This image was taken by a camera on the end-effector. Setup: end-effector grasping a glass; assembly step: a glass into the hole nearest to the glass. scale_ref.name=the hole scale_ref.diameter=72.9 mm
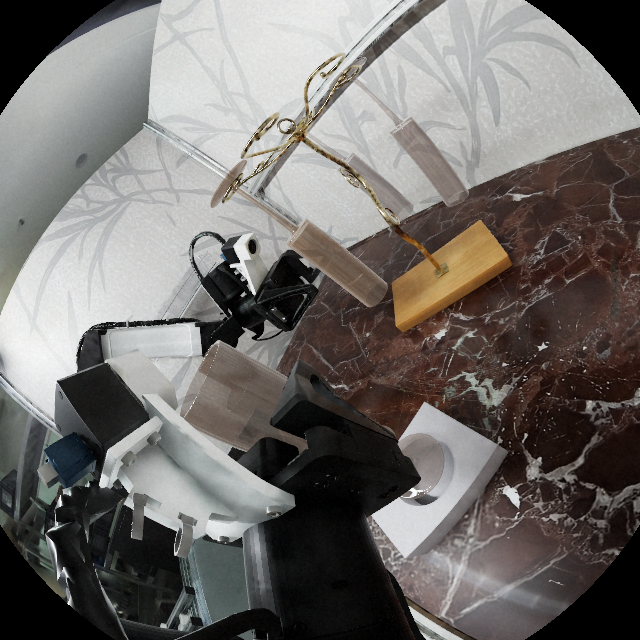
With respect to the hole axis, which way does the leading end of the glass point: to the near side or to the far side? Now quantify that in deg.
1° to the far side
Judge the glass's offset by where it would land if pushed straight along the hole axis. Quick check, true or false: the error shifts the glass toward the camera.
False
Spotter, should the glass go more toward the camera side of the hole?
Yes
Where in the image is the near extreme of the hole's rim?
(452, 478)
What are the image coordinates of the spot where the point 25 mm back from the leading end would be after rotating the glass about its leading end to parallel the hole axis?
(399, 461)
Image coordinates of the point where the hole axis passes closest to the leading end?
(416, 469)
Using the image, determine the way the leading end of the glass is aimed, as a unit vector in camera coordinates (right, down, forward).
[0.76, 0.52, 0.40]
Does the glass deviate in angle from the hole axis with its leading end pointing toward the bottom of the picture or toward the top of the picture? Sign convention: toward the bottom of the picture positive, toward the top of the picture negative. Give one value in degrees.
-1
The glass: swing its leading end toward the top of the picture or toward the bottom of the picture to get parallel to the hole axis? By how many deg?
1° down
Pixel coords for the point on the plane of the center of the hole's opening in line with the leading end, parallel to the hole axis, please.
(418, 467)
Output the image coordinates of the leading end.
(413, 465)
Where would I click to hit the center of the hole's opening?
(421, 471)
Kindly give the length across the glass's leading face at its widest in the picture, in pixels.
68
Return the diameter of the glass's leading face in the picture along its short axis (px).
55
